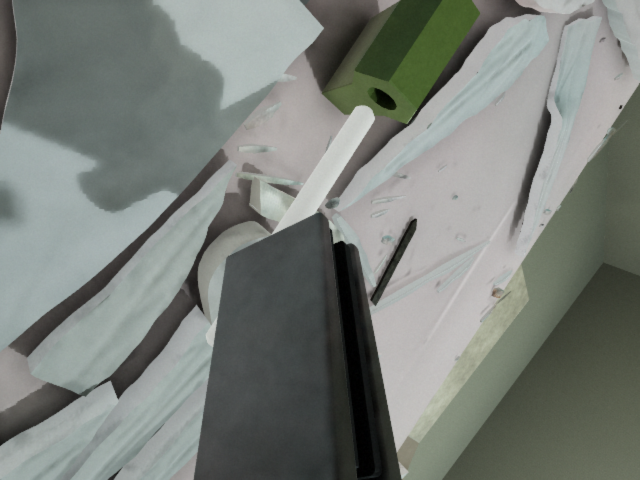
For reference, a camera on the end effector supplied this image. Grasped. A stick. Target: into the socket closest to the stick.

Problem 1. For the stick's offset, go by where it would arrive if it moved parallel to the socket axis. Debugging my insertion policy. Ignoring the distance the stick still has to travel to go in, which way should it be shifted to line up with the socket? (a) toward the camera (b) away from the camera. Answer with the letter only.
b

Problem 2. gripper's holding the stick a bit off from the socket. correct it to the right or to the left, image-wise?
to the right

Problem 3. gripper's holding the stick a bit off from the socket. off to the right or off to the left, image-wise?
to the left

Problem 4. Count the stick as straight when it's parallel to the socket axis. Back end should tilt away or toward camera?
away

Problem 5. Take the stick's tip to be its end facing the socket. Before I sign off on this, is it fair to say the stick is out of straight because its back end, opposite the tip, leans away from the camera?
No
